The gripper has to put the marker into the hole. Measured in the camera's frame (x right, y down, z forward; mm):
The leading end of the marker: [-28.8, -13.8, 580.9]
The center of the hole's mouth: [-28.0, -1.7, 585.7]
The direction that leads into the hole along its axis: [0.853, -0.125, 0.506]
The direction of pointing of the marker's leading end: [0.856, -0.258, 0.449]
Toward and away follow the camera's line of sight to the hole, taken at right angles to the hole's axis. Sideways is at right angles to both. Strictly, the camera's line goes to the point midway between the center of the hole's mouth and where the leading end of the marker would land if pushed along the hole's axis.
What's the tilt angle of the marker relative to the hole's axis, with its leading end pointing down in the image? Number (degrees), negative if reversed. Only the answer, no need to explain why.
-7.6
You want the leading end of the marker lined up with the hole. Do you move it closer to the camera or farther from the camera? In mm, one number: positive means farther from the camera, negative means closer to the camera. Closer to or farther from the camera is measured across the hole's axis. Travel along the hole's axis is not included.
4.4
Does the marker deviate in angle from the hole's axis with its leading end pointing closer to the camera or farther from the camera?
Closer
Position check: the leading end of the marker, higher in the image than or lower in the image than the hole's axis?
Higher
